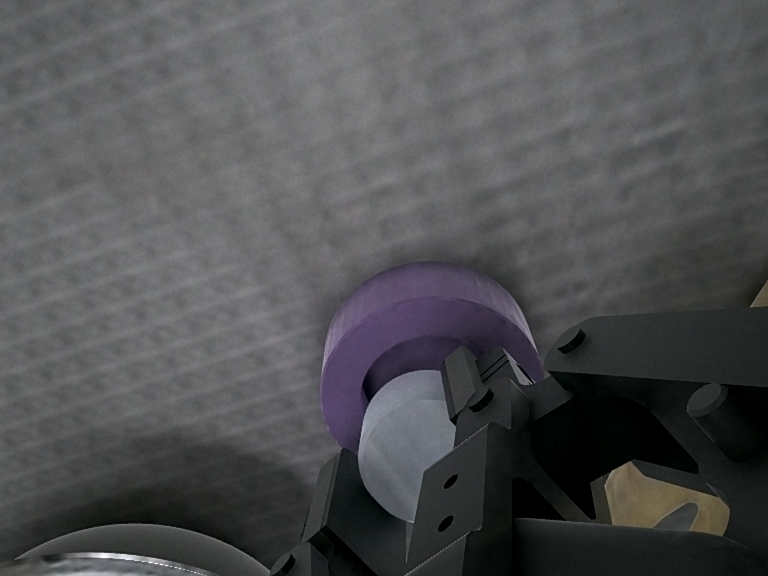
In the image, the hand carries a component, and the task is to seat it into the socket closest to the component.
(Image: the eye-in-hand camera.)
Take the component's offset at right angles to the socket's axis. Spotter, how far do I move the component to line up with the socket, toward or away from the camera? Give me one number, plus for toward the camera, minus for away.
+6.1 mm
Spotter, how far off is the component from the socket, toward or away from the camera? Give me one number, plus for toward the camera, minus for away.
-6.1 mm
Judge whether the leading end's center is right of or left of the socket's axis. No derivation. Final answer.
Left
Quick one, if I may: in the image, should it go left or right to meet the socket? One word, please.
right
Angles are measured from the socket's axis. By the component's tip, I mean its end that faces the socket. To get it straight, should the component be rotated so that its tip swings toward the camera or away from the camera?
Toward the camera
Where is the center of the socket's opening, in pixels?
(432, 398)
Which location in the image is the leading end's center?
(427, 432)
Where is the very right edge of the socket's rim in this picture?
(505, 391)
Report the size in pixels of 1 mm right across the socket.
4.1
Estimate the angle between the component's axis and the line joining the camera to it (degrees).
23°
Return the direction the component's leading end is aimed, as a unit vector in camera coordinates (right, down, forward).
[0.04, -0.20, 0.98]
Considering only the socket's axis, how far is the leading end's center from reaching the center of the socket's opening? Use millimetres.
5.2 mm
